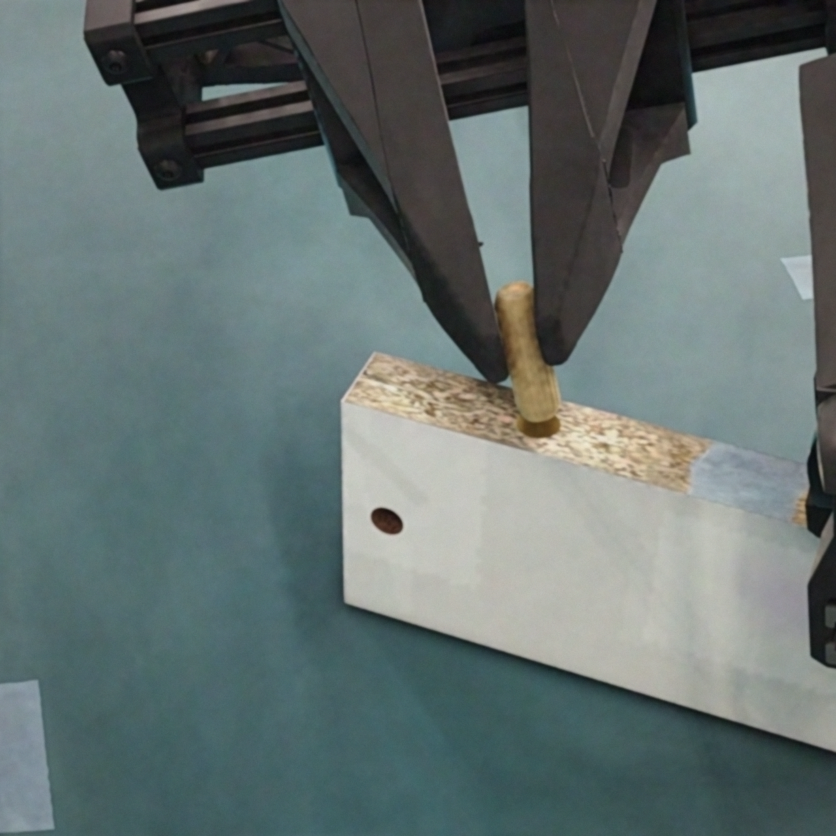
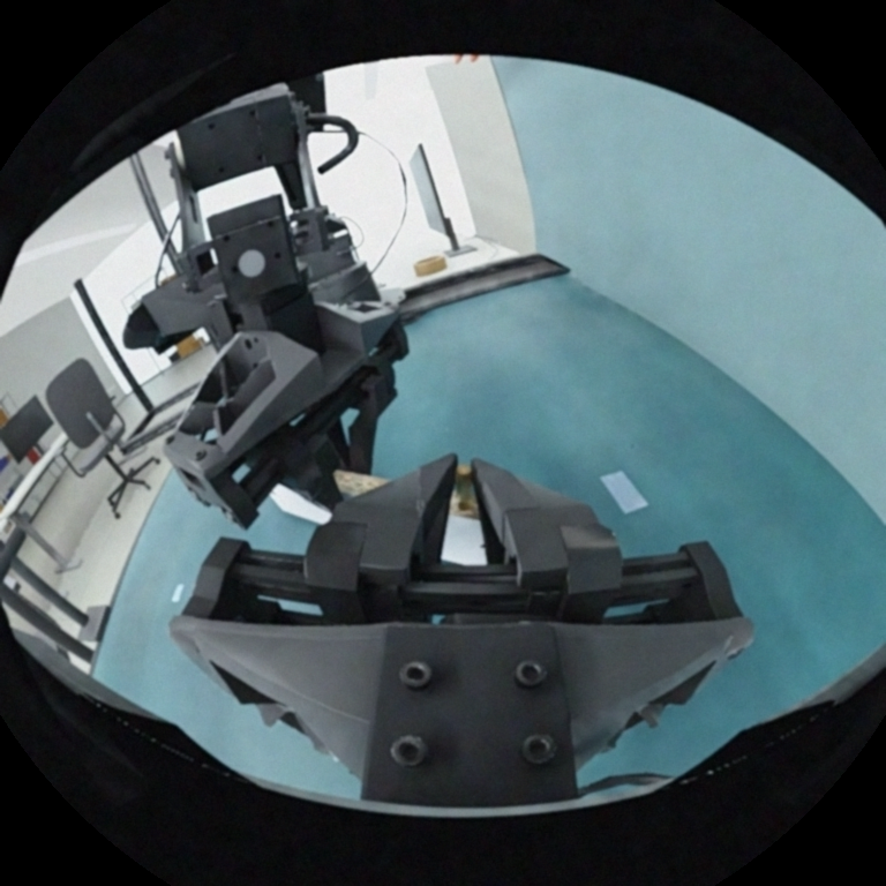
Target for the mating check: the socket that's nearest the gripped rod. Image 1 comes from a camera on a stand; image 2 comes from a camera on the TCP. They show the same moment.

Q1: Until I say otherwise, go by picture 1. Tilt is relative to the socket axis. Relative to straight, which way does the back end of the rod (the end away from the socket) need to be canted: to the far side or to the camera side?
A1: Camera side
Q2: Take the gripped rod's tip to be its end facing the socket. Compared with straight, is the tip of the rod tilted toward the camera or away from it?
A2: The tip is tilted 9° toward the camera.
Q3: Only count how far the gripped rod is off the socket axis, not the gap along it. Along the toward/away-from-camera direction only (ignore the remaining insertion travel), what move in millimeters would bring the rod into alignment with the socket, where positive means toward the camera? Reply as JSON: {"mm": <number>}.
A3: {"mm": -1.8}
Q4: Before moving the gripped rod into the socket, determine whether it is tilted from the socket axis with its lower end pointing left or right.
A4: right
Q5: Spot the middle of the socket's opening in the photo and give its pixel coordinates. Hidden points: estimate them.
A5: (538, 424)
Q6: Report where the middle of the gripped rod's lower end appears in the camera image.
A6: (540, 413)
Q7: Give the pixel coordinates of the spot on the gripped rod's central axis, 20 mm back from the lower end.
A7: (519, 314)
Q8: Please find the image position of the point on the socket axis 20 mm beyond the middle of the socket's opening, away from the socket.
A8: (546, 336)
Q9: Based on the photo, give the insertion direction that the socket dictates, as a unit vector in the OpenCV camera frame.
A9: [-0.03, 0.75, 0.66]
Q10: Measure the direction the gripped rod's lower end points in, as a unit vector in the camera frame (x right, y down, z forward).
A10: [0.22, 0.84, 0.50]
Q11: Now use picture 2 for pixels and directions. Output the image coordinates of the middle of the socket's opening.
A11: (465, 505)
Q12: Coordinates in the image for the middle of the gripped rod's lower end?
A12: (463, 497)
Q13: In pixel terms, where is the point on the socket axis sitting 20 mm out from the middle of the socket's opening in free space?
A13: (455, 478)
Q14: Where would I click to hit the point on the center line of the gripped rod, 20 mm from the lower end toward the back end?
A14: (464, 474)
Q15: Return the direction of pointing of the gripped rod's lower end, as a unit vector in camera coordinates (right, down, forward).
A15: [0.03, 0.63, 0.78]
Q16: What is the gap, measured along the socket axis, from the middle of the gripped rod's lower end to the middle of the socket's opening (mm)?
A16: 4.2 mm
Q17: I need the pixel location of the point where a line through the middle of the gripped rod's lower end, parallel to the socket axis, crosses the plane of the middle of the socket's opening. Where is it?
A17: (465, 502)
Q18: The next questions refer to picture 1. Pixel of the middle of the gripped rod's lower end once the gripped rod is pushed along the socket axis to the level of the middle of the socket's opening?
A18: (539, 431)
